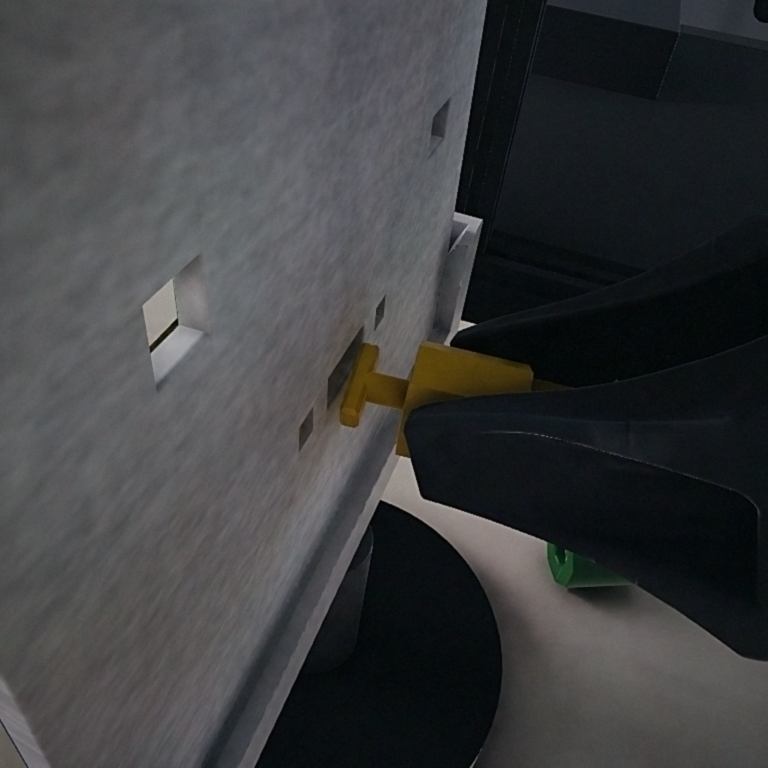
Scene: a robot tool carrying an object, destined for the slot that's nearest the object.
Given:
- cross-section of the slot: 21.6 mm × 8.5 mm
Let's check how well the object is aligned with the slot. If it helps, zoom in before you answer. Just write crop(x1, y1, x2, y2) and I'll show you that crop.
crop(280, 270, 470, 460)
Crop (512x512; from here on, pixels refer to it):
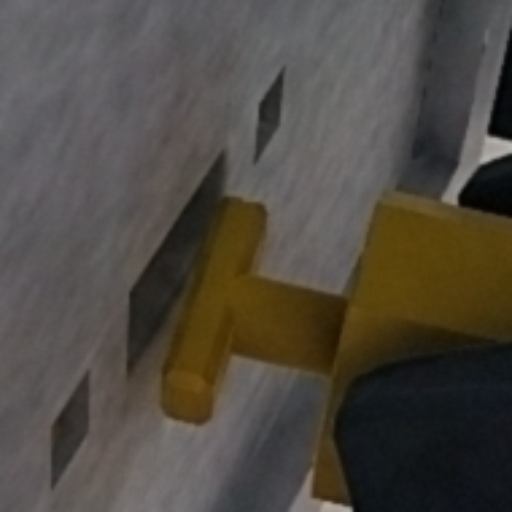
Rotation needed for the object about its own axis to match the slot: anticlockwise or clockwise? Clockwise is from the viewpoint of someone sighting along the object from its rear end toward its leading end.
clockwise
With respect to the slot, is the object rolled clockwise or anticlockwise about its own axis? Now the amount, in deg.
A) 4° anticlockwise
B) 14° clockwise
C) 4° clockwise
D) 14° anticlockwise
D
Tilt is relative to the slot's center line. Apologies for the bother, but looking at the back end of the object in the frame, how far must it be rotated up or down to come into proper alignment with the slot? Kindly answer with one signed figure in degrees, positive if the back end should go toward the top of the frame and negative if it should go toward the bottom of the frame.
-3°
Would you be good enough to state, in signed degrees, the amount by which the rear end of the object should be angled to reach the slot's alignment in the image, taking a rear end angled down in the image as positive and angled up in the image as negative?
+3°
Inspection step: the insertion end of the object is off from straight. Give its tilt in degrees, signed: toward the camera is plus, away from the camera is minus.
7°
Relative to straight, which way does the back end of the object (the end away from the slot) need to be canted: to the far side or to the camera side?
Camera side
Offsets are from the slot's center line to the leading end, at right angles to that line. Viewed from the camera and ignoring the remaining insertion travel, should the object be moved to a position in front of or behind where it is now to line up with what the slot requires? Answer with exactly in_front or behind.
behind
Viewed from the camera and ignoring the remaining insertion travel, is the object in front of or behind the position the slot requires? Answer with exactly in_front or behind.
in_front
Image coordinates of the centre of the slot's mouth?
[179, 257]
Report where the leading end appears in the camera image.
[189, 301]
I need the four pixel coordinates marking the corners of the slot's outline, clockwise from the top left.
[226, 148], [220, 225], [129, 372], [132, 293]
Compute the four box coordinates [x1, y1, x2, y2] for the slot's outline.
[129, 148, 226, 372]
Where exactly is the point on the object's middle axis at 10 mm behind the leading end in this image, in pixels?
[305, 329]
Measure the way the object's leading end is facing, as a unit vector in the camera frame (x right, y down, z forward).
[-0.97, -0.23, 0.08]
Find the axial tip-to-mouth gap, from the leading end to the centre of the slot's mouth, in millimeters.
3
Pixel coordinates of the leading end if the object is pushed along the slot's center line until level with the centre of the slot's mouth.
[158, 292]
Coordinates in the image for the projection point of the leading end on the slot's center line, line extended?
[210, 266]
